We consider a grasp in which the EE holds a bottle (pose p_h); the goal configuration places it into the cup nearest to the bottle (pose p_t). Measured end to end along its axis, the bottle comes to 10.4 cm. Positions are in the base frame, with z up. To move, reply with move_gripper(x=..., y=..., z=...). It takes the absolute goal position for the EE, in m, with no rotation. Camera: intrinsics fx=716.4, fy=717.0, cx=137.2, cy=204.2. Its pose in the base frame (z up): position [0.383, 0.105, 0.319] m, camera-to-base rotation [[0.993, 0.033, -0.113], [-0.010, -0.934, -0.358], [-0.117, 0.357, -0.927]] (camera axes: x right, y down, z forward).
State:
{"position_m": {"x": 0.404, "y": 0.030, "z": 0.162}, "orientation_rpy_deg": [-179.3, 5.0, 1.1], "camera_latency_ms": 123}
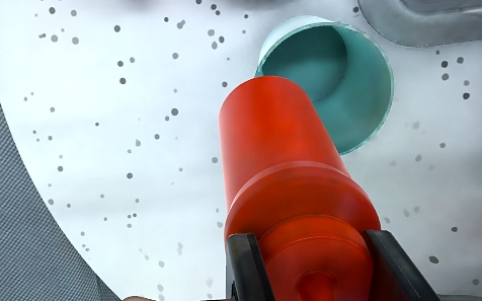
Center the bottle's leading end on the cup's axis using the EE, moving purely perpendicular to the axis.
move_gripper(x=0.424, y=0.035, z=0.162)

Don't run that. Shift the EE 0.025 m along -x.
move_gripper(x=0.379, y=0.030, z=0.162)
